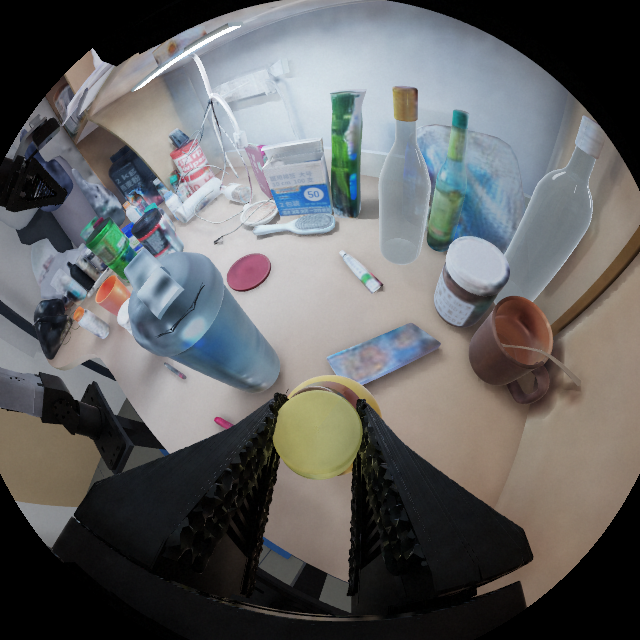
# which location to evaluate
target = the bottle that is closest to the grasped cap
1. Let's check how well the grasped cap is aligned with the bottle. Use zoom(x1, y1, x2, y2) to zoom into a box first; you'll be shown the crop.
zoom(220, 340, 440, 560)
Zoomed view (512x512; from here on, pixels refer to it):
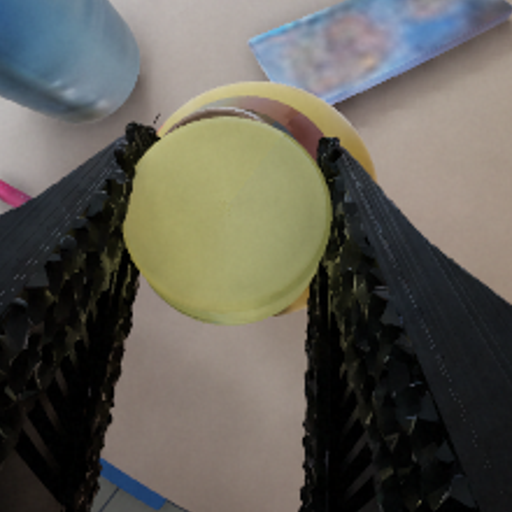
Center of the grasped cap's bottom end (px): (229,236)
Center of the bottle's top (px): (215,174)
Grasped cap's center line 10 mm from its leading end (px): (227,220)
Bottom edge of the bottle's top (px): (215,242)
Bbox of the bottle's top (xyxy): [149, 108, 285, 241]
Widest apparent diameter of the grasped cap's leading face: 186 px
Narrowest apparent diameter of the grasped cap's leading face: 172 px
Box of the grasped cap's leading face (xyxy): [137, 153, 322, 325]
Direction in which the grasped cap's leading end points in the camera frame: [0.03, 0.67, 0.74]
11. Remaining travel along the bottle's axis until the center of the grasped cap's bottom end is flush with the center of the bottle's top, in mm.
Unclear when looking along the axis: about 0 to 11 mm. A look from the side would settle it.
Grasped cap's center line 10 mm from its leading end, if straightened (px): (217,235)
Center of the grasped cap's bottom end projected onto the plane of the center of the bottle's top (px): (235,236)
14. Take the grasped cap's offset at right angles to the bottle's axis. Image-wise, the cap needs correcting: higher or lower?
Higher
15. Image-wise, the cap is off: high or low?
Low
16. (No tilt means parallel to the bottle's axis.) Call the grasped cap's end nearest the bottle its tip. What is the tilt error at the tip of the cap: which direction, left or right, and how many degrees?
Left, 8°
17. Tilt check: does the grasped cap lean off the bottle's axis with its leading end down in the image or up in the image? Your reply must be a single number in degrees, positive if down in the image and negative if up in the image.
13
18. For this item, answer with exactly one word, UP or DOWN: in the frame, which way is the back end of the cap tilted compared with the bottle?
UP
